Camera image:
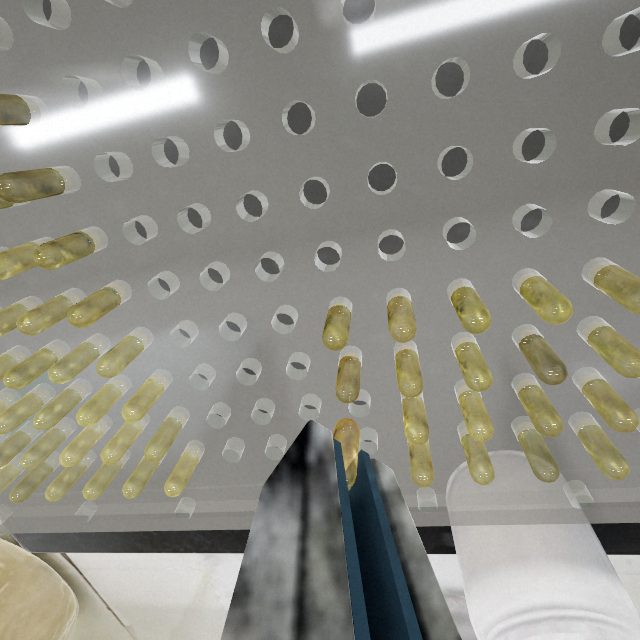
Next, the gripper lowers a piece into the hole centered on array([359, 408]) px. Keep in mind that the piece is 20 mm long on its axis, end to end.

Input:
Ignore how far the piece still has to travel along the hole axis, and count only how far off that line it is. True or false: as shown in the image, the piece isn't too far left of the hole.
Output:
False

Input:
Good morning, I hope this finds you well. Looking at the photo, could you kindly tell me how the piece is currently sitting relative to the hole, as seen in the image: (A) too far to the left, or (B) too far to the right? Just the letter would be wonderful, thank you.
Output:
A

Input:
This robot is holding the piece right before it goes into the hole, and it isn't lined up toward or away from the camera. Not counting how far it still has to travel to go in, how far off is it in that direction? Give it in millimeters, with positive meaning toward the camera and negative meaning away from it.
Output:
+10.0 mm
